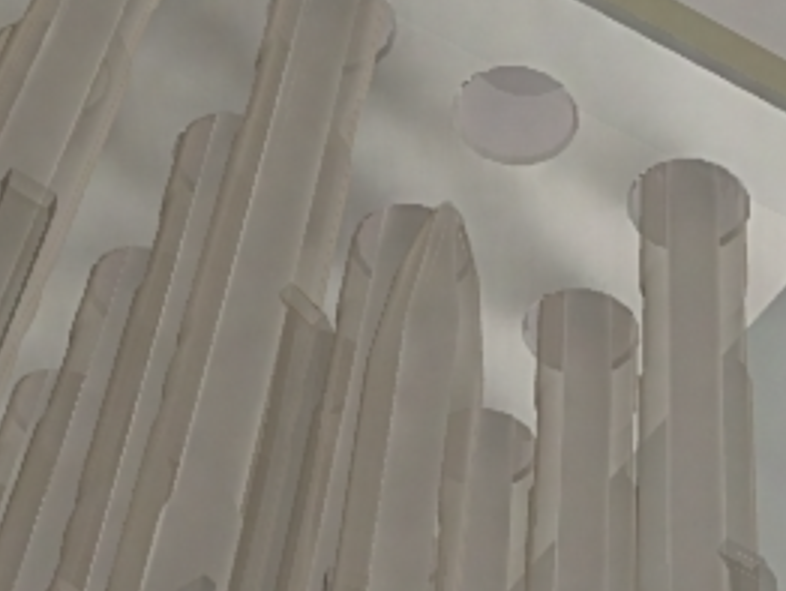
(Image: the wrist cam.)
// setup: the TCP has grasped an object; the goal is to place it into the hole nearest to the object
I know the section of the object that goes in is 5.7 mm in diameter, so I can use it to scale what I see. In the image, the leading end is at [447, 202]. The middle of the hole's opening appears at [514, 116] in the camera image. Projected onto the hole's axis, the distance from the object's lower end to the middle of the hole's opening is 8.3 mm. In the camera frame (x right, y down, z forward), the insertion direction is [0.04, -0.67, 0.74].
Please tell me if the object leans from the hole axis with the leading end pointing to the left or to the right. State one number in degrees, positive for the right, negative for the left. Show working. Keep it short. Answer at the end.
Leading end at [447, 202]
30 mm back along its center line: [413, 465]
If it were straight, that would be at [402, 466]
The difference has a component of 10.3 px to the right
At about 13.81 px/mm, that's 10.3 / 13.81 = 0.7 mm
Its rear end leans asin(0.7 / 30) = 1° that way, so its leading end points to the left
So: -1
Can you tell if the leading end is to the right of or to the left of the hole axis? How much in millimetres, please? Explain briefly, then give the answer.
Leading end at [447, 202], hole at [514, 116]
Gap along the axis ≈ 8.3 mm
Pushed straight in, it lands at [457, 138]
Its miss has a component of 52.7 px to the left
Scale that way ≈ 12.07 px/mm
Offset = 52.7 / 12.07 = 4.4 mm
So: 4.4 mm left
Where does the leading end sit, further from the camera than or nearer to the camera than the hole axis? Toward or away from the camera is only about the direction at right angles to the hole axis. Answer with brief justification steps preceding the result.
Leading end at [447, 202], hole at [514, 116]
Gap along the axis ≈ 8.3 mm
Pushed straight in, it lands at [457, 138]
Its miss has a component of 31.5 px further from the camera
Scale that way ≈ 9.38 px/mm
Offset = 31.5 / 9.38 = 3.4 mm
So: Further
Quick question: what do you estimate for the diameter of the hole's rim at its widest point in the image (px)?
116
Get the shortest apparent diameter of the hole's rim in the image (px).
90
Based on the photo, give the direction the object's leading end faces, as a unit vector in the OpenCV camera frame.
[0.01, -0.67, 0.75]
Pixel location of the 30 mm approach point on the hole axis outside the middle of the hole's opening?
[478, 364]
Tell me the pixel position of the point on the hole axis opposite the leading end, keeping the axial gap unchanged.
[505, 179]
